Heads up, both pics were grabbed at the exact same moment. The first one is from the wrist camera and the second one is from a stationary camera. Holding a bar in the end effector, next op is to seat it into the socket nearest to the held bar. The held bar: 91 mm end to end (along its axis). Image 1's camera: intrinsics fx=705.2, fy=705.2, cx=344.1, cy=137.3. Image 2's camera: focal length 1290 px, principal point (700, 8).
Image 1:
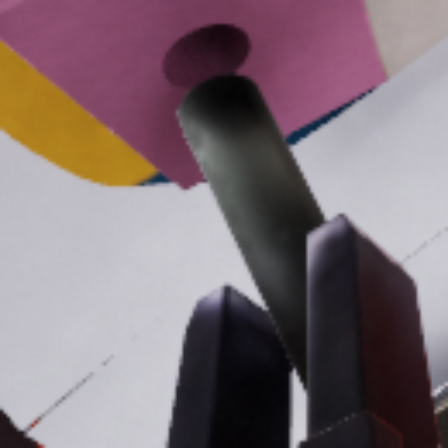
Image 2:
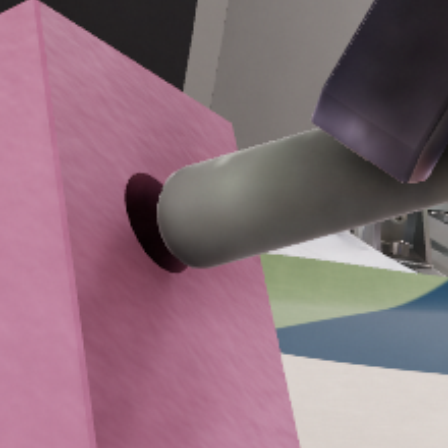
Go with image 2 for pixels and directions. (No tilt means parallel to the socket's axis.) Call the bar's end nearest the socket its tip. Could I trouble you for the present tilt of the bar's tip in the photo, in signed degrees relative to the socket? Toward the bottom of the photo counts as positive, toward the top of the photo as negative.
-9°
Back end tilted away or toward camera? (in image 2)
toward
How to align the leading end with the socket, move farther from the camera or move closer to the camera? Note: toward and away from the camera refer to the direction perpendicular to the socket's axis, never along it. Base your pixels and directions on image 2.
Farther
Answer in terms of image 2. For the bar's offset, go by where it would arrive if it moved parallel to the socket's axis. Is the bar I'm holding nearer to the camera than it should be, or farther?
It's nearer than it should be.
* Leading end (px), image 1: (208, 83)
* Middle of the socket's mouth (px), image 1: (207, 57)
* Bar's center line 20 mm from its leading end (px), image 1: (256, 180)
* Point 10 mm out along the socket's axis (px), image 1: (228, 100)
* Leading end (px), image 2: (171, 224)
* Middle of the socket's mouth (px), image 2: (159, 222)
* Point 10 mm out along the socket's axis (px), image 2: (216, 195)
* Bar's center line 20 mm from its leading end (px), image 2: (289, 191)
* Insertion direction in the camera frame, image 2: [-0.90, 0.43, 0.04]
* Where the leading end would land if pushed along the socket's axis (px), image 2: (153, 233)
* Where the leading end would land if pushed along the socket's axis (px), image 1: (202, 70)
